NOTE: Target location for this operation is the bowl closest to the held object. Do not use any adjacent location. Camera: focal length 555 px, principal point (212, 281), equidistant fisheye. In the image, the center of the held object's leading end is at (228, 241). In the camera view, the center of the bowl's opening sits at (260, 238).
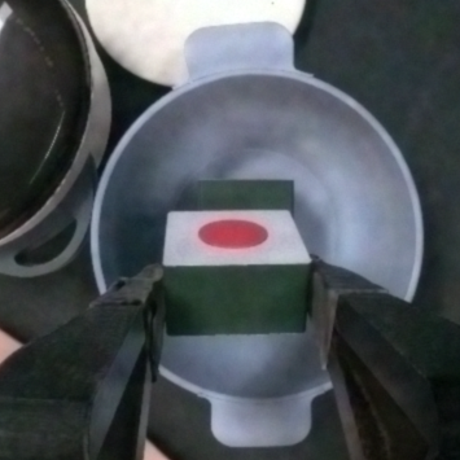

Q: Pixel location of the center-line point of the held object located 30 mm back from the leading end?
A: (234, 289)
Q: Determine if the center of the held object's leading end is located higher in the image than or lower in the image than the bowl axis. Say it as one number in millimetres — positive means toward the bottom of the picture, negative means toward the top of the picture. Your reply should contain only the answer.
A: 0.0
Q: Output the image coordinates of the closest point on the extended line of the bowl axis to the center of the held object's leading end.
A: (263, 242)
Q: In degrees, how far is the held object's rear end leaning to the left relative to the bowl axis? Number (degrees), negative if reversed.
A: -4
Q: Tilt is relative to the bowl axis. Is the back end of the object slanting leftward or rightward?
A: It slants rightward.
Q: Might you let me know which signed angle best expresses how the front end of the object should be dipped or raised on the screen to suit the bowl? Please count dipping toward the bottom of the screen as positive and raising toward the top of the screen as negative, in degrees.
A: +21°
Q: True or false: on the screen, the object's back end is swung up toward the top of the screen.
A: False
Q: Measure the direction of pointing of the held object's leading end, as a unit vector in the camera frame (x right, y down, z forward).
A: [-0.03, -0.47, 0.88]
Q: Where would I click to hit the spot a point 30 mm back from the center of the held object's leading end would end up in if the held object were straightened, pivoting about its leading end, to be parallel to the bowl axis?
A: (227, 247)
